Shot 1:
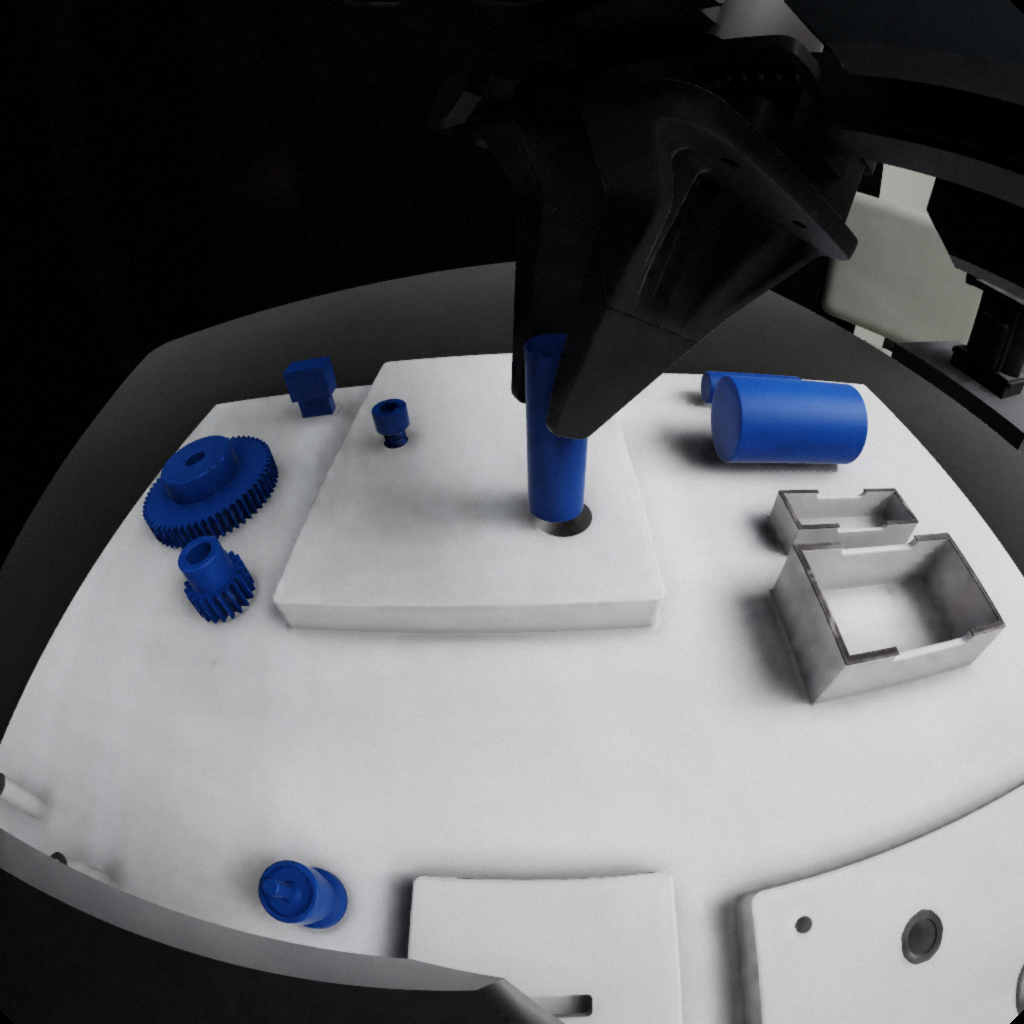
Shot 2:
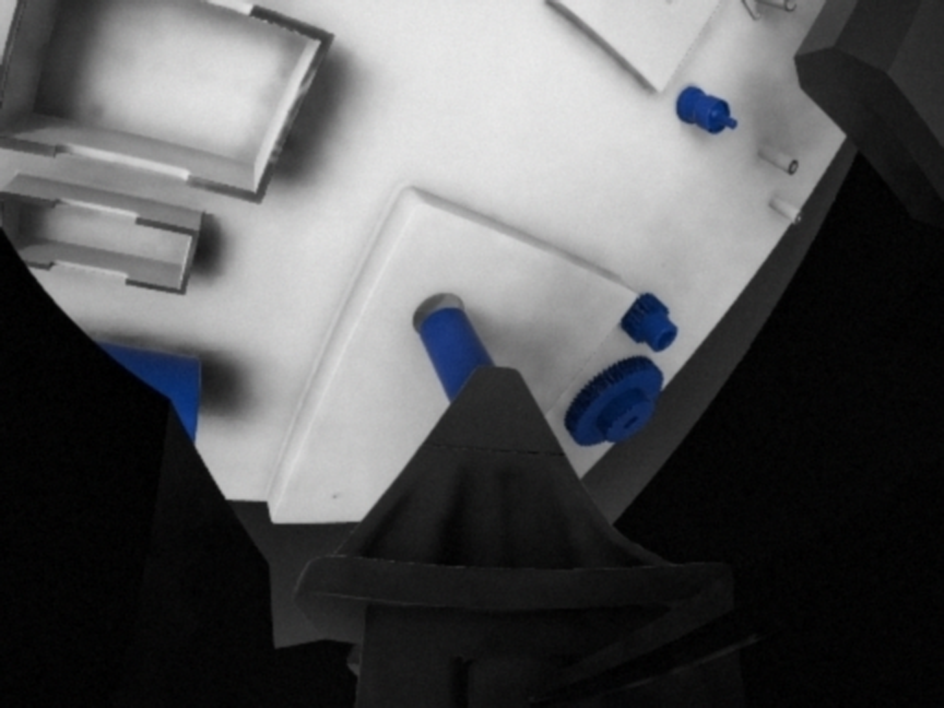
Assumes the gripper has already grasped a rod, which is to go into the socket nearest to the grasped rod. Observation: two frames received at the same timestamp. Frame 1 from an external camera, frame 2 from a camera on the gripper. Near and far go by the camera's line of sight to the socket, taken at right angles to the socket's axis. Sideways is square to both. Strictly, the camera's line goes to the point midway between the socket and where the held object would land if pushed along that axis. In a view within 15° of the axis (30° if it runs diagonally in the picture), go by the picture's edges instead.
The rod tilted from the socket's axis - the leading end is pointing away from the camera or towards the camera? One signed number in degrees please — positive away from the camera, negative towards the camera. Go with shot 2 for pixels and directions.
-1

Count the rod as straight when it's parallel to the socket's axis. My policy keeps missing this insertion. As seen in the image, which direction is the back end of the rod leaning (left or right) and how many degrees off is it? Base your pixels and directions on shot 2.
Left, 3 degrees

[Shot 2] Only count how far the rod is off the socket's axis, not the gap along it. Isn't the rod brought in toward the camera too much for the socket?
No
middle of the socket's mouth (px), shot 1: (562,515)
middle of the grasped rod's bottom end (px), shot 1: (555,505)
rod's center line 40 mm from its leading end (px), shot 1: (557,378)
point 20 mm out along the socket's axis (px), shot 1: (563,459)
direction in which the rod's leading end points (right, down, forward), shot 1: [0.04, 0.77, 0.64]
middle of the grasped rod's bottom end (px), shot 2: (443,326)
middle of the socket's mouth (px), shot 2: (439,316)
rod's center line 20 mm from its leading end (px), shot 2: (467,372)
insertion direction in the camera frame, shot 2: [-0.40, -0.65, 0.65]
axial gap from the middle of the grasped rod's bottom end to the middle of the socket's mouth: 2 mm
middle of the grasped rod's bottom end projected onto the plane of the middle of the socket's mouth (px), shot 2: (441,322)
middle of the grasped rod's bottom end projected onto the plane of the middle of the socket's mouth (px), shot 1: (555,511)
